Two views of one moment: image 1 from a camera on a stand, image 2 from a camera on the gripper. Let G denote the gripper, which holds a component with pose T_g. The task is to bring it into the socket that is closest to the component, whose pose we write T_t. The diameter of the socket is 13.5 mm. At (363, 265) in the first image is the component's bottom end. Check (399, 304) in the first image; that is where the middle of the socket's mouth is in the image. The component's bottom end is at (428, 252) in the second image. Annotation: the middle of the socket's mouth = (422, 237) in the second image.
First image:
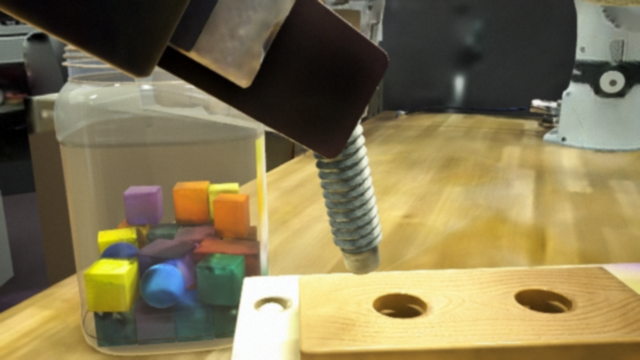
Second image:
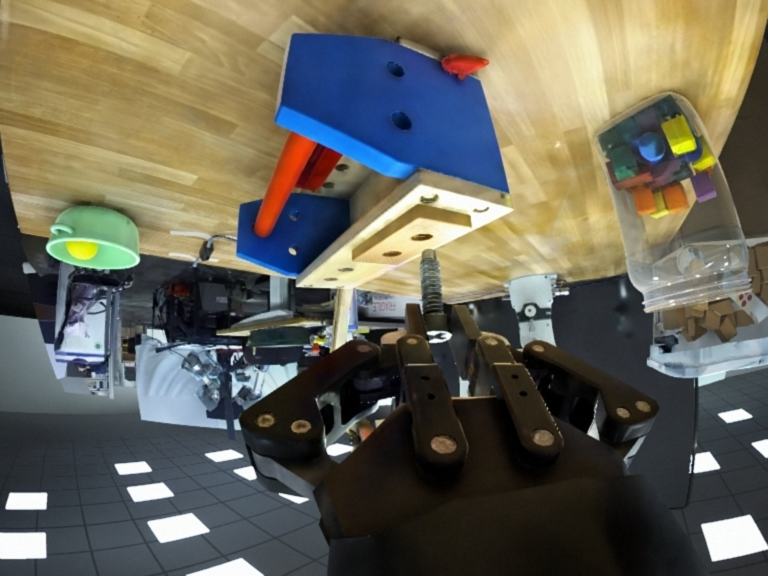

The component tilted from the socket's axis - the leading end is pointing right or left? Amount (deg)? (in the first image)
Right, 10°
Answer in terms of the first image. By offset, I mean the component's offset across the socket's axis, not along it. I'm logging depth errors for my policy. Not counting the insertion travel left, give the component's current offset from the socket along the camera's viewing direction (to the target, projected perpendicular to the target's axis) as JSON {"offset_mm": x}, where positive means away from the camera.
{"offset_mm": -5.2}
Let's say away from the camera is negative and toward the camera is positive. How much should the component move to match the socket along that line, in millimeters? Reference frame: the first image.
-5.2 mm
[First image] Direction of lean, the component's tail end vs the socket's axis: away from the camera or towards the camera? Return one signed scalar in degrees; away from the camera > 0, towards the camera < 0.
-12
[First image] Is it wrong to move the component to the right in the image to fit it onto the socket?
No
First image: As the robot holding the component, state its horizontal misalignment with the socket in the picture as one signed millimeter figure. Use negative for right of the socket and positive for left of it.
+8.9 mm
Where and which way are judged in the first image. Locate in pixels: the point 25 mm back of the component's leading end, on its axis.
(344, 171)
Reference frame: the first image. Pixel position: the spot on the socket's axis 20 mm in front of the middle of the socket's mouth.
(401, 228)
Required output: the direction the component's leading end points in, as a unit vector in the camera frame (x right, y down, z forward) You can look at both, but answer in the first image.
[0.20, 0.88, 0.43]
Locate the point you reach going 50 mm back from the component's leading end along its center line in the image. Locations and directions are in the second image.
(434, 335)
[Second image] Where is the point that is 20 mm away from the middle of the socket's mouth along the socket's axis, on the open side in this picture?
(425, 269)
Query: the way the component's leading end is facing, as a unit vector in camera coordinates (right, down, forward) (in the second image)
[0.00, -0.90, 0.44]
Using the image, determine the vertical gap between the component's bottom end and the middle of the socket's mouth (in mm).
12.5 mm
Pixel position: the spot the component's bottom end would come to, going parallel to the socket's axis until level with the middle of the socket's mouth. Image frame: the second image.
(426, 231)
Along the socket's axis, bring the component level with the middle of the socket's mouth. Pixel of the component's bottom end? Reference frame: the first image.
(363, 313)
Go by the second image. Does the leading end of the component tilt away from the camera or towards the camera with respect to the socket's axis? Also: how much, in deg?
Away, 16°
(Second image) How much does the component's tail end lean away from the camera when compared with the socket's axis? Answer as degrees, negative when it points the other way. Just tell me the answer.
-16
